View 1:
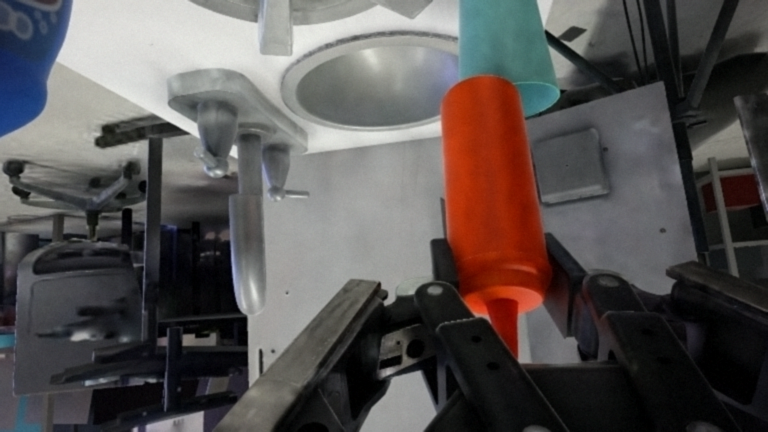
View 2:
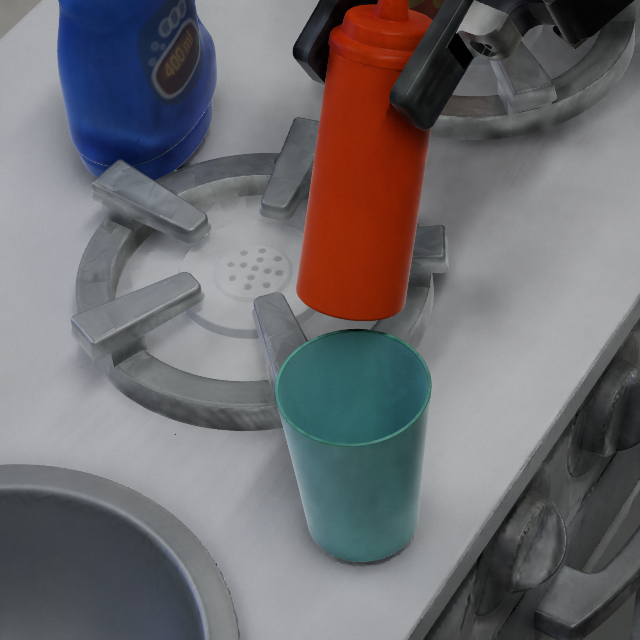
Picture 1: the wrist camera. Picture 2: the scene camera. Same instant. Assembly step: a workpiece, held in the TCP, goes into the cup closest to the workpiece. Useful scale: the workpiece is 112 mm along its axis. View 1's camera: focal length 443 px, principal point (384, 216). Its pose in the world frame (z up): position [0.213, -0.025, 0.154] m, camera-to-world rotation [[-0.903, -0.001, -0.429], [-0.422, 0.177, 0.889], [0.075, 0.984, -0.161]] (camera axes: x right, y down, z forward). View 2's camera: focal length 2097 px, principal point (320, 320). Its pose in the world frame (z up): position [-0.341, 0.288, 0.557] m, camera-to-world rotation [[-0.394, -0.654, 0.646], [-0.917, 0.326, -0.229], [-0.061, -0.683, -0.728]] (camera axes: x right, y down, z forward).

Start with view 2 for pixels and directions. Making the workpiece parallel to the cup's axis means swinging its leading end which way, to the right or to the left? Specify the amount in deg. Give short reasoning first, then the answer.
Leading end at (350, 298)
50 mm back along its center line: (371, 151)
If it were straight, that would be at (341, 183)
The difference has a component of 32.4 px to the right
At about 3.3 px/mm, that's 32.4 / 3.3 = 9.8 mm
Its back end leans asin(9.8 / 50) = 11° that way, so its leading end points to the left
Final answer: 11° right

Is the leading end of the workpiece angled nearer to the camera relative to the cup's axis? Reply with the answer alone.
Yes

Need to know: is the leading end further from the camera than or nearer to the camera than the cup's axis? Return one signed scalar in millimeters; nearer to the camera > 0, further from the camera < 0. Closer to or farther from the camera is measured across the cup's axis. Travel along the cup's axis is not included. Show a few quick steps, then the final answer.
View 2: leading end at (350, 298), cup at (353, 385)
View 1: leading end at (479, 105), cup at (508, 104)
Let g be the gap along the axis, d the offset away from view 2's camera, and s the offset to the right in view 2
s ≈ 1.1 mm
In view 2 it looks 27.7 mm out along the axis: 0.66 g + 0.75 d = 27.7
In view 1 it looks -2.1 mm out along the axis: 0.93 g - 0.33 d - 0.16 s = -2.1
Solving: g = 8.4 mm, d = 29.5 mm
Final answer: -29.5

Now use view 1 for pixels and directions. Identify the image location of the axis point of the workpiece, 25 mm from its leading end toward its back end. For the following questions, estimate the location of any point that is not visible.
(484, 147)

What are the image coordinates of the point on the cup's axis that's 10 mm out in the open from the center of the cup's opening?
(510, 123)

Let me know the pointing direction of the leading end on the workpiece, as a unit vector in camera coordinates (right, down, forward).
[0.04, -0.85, 0.53]

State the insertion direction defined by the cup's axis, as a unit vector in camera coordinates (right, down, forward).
[-0.07, -0.98, 0.16]

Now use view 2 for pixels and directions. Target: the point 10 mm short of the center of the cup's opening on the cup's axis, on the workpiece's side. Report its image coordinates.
(351, 364)

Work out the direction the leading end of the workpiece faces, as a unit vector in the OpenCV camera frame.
[-0.13, 0.90, 0.43]

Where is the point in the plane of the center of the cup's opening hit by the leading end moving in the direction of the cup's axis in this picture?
(351, 316)

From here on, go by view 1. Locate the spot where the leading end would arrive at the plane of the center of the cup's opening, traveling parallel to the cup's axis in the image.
(477, 87)
